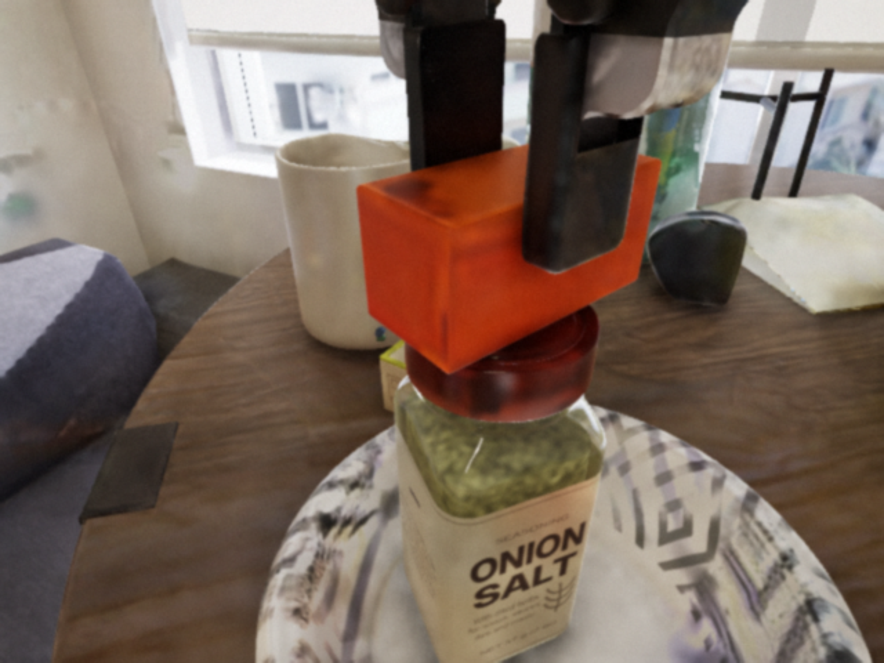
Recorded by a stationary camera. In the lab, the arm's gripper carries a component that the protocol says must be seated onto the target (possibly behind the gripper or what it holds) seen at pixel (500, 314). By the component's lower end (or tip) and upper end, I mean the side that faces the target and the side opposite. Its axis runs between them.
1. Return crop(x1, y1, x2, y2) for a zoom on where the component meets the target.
crop(340, 70, 730, 460)
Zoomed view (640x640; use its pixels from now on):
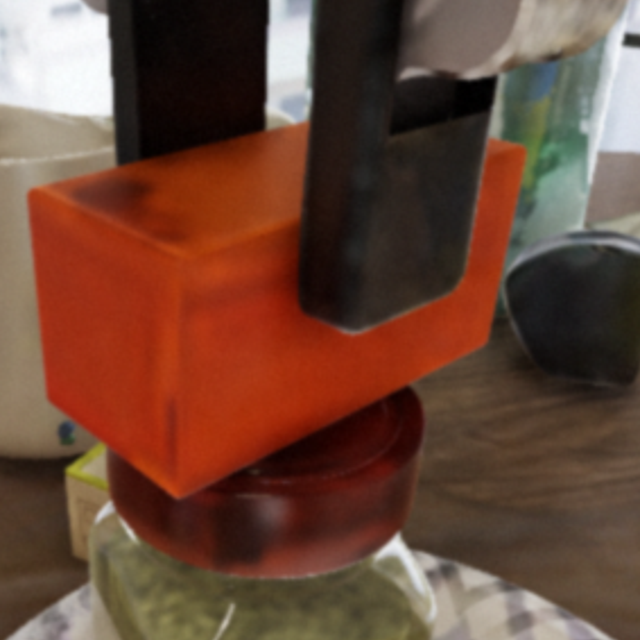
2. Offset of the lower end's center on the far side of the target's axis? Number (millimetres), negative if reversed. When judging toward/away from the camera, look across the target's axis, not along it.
6
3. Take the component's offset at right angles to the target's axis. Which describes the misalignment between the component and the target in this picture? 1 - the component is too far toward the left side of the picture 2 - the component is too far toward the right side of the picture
2
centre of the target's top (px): (262, 400)
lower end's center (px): (277, 373)
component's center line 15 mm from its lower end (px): (284, 273)
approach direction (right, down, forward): [0.01, 0.84, 0.54]
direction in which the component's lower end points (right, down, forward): [0.01, 0.84, 0.55]
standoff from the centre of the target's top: 1 mm
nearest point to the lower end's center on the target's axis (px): (263, 392)
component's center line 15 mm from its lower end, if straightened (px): (284, 272)
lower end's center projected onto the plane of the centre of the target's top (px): (276, 381)
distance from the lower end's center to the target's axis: 6 mm
